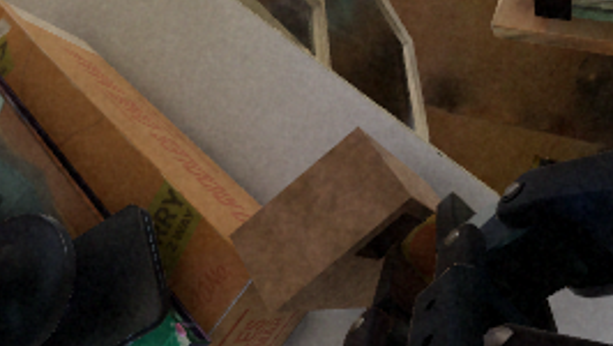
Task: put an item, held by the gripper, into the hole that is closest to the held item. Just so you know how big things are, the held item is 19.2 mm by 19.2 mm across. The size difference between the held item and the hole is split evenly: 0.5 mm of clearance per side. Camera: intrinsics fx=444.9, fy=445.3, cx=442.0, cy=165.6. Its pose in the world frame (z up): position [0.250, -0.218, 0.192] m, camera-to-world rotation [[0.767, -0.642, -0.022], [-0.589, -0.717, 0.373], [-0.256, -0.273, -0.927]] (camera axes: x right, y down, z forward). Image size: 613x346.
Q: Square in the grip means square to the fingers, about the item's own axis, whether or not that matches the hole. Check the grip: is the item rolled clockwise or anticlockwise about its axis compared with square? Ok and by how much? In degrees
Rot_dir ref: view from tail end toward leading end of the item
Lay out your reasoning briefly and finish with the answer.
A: Across its leading end, its midline runs from (401, 246) to (445, 209)
Square in the fingers, that would run from (403, 246) to (444, 209)
So it's rolled about 10° clockwise
=> 10° clockwise
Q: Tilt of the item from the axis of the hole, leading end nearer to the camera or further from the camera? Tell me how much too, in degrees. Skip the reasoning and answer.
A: 7° nearer
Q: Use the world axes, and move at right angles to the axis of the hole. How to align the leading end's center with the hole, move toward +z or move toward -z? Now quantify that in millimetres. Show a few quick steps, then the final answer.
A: Move to the right ≈ -10.2 mm, along [0.98, 0.00, -0.18]
Move further from the camera ≈ -6.8 mm, along [-0.18, 0.00, -0.98]
z: -10.2 × -0.18 + -6.8 × -0.98 = 8.5 mm
=> 8.5 mm +z
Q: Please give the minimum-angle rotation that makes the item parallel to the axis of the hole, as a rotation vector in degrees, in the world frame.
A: [-7, 0, 0]
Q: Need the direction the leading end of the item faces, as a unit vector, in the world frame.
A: [-0.01, 0.99, 0.12]
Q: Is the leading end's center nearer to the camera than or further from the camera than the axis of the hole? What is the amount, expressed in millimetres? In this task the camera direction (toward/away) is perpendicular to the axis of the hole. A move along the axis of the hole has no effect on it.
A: Hard to tell from this view: probably between 5.0 mm further and 15.0 mm further. I'd look again from closer, or from another side.
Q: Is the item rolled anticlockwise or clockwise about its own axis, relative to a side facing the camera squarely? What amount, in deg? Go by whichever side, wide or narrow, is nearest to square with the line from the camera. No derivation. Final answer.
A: 8° anticlockwise
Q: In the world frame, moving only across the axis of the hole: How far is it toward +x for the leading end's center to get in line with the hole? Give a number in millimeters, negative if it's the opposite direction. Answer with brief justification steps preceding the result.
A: Move to the right ≈ -10.2 mm, along [0.98, 0.00, -0.18]
Move further from the camera ≈ -6.8 mm, along [-0.18, 0.00, -0.98]
x: -10.2 × 0.98 + -6.8 × -0.18 = -8.8 mm
=> -8.8
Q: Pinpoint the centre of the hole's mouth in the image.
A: (391, 237)
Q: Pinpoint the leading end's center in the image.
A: (423, 227)
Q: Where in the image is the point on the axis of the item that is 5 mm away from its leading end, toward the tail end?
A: (432, 239)
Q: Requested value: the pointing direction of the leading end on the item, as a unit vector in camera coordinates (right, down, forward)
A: [-0.62, -0.74, 0.26]
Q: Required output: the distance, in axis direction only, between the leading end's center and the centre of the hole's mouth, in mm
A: 1.7
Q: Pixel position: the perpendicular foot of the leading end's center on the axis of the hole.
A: (394, 241)
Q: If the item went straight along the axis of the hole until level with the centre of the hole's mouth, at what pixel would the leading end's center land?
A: (420, 224)
